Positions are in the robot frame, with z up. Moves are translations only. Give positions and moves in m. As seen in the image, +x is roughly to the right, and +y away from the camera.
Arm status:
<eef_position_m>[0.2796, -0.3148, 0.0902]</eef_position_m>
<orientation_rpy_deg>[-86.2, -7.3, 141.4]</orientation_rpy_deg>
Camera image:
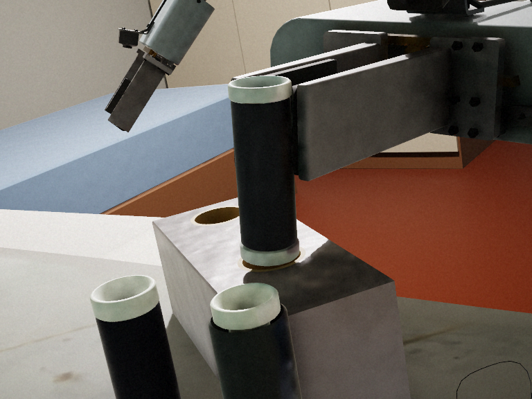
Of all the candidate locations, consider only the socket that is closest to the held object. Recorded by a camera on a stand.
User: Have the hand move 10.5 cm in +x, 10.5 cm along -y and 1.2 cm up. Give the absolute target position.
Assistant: [0.3846, -0.4198, 0.1022]
